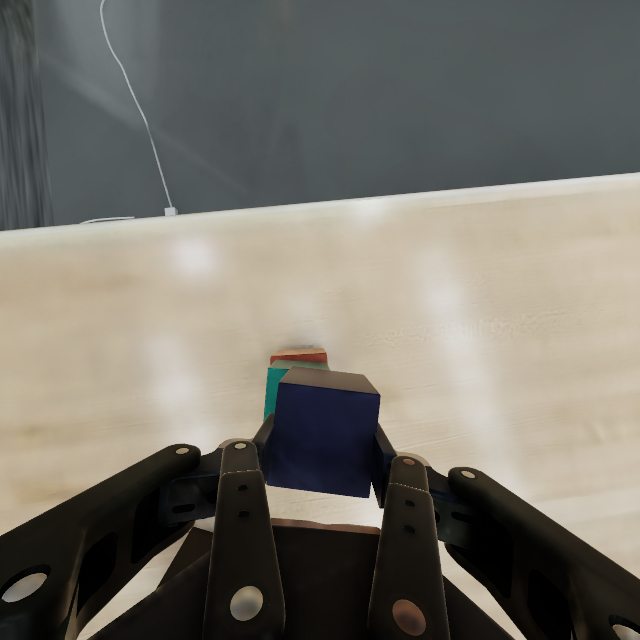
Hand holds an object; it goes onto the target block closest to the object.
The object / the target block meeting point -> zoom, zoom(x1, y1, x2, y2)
zoom(260, 300, 460, 500)
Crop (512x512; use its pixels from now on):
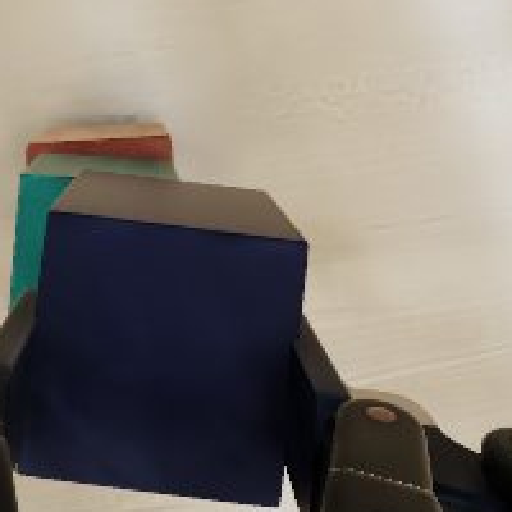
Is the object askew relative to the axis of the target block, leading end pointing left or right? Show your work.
Leading end at (162, 272)
50 mm back along its center line: (163, 358)
If it were straight, that would be at (179, 357)
The difference has a component of 16.1 px left
At about 5.39 px/mm, that's 16.1 / 5.39 = 3.0 mm
Its back end leans asin(3.0 / 50) = 3° that way, so its leading end points right
Final answer: right
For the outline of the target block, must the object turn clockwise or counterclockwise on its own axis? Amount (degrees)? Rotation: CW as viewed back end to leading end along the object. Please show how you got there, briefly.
Across its leading end, its midline runs from (69, 261) to (256, 284)
Matched to the target block, that would run from (69, 265) to (257, 279)
So it's rolled about 3° clockwise
Final answer: 3 degrees counterclockwise
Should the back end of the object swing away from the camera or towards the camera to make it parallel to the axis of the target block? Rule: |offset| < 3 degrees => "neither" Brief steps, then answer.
Leading end at (162, 272)
50 mm back along its center line: (163, 358)
If it were straight, that would be at (179, 357)
The difference has a component of 0.1 px away from the camera
At about 5.47 px/mm, that's 0.1 / 5.47 = 0.0 mm
Its back end leans asin(0.0 / 50) = 0° that way
Final answer: neither
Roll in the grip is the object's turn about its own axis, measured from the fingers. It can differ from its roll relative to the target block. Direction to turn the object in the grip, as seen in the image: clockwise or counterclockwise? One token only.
counterclockwise
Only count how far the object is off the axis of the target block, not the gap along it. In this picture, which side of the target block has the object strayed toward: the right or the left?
It has strayed toward the right.
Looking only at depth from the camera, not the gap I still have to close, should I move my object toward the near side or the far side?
Toward the near side.
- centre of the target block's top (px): (98, 262)
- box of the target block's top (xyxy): [5, 172, 189, 350]
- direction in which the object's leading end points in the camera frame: [0.01, 0.03, 1.00]
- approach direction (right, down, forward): [-0.05, 0.03, 1.00]
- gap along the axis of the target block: 4.0 mm
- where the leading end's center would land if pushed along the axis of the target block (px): (161, 268)
